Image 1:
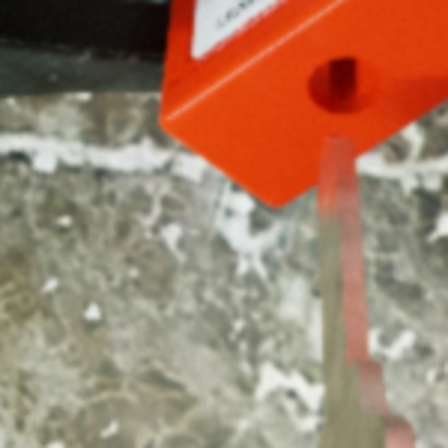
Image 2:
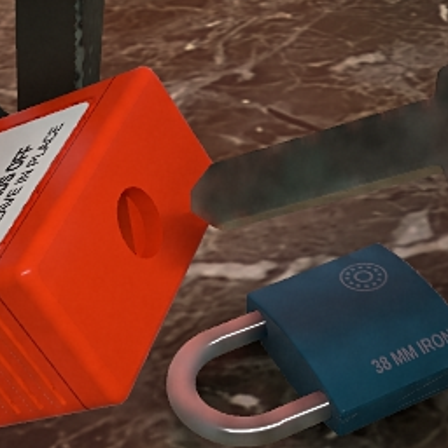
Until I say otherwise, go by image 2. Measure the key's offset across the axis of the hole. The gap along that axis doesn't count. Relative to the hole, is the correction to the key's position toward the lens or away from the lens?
Away from the lens
